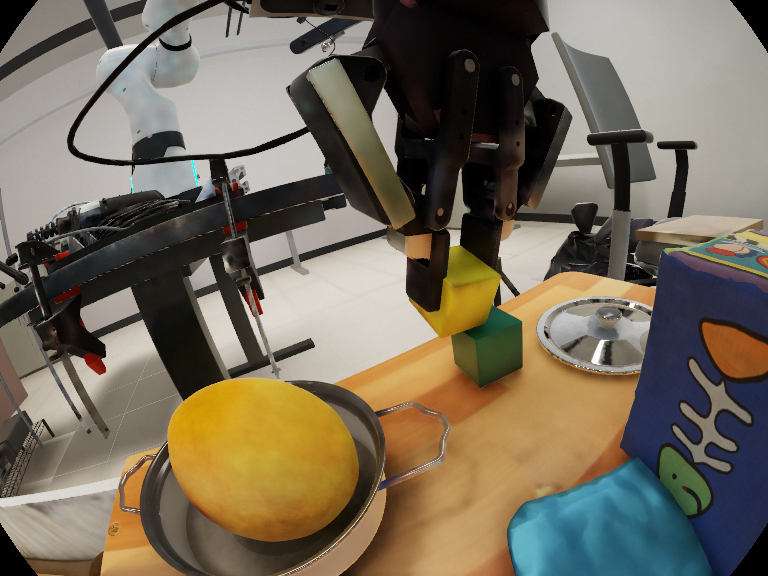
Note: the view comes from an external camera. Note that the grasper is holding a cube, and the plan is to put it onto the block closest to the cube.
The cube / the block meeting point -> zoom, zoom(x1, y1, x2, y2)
zoom(360, 190, 580, 410)
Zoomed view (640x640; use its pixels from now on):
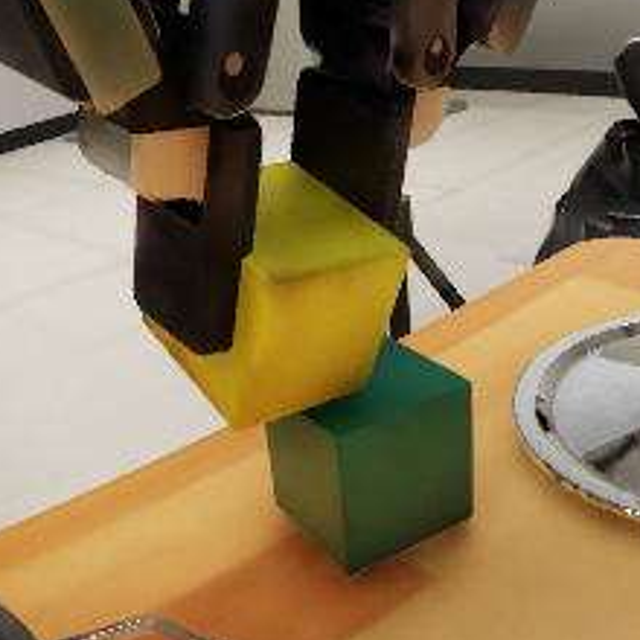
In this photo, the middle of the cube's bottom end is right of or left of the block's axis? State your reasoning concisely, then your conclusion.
Leading end at (252, 355), block at (362, 378)
Gap along the axis ≈ 8.9 mm
Pushed straight on, it lands at (258, 399)
Its miss has a component of 105.3 px left
Scale that way ≈ 5.5 px/mm
Offset = 105.3 / 5.5 = 19.1 mm
So: Left
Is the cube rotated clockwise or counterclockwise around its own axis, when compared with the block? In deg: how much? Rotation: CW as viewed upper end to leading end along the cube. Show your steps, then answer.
Across its leading end, its midline runs from (184, 375) to (314, 336)
Matched to the block, that would run from (178, 367) to (320, 343)
So it's rolled about 8° counterclockwise
So: Counterclockwise, 8 degrees
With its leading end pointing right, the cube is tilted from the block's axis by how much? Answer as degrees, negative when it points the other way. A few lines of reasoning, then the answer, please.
Leading end at (252, 355)
20 mm back along its center line: (276, 261)
If it were straight, that would be at (236, 247)
The difference has a component of 38.6 px right
At about 6.01 px/mm, that's 38.6 / 6.01 = 6.4 mm
Its upper end leans asin(6.4 / 20) = 19° that way, so its leading end points left
So: -19
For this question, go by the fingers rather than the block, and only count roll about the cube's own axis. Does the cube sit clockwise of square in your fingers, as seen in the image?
Yes
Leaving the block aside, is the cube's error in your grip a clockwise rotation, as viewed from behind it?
Yes
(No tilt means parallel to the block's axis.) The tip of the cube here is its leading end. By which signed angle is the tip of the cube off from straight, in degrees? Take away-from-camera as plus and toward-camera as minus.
+15°
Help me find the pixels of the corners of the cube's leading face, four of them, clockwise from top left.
(139, 321), (266, 289), (366, 388), (234, 435)
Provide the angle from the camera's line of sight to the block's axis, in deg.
63 degrees
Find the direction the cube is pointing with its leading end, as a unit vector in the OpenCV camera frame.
[-0.08, 0.81, 0.58]
